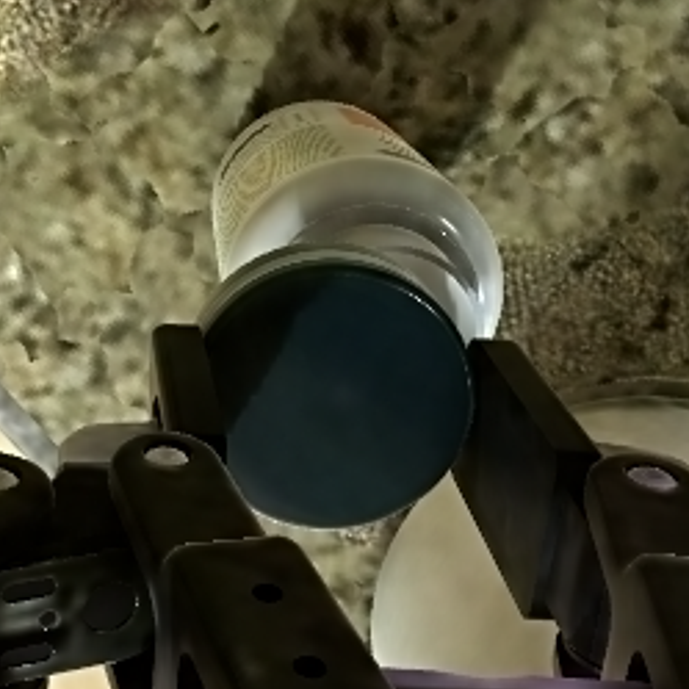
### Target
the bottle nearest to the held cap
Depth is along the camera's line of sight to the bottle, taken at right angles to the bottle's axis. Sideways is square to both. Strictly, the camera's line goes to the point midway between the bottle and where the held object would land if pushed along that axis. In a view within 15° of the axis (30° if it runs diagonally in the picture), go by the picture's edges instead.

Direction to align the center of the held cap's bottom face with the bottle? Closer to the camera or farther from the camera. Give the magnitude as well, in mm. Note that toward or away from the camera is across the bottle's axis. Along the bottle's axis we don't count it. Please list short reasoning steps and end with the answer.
Leading end at x=317, y=369, bottle at x=386, y=337
Gap along the axis ≈ 18.4 mm
Pushed straight on, it lands at x=304, y=329
Its miss has a component of 38.3 px closer to the camera
Scale that way ≈ 5.73 px/mm
Offset = 38.3 / 5.73 = 6.7 mm
Answer: farther, 6.7 mm
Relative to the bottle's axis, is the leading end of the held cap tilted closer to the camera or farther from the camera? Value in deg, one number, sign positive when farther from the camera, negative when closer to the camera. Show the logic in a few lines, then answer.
Leading end at x=317, y=369
10 mm back along its center line: x=327, y=395
If it were straight, that would be at x=326, y=395
The difference has a component of 0.7 px farther from the camera
At about 6.62 px/mm, that's 0.7 / 6.62 = 0.1 mm
Its tail end leans asin(0.1 / 10) = 1° that way, so its leading end points closer to the camera
Answer: -1
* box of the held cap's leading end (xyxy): [183, 240, 454, 491]
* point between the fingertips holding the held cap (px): x=321, y=390
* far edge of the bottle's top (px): x=421, y=420
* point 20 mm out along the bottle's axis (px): x=410, y=383
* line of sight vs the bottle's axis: 22 deg
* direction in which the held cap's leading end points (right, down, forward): [0.05, -0.27, 0.96]
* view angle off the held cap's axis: 23 deg
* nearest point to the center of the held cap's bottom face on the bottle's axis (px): x=408, y=379
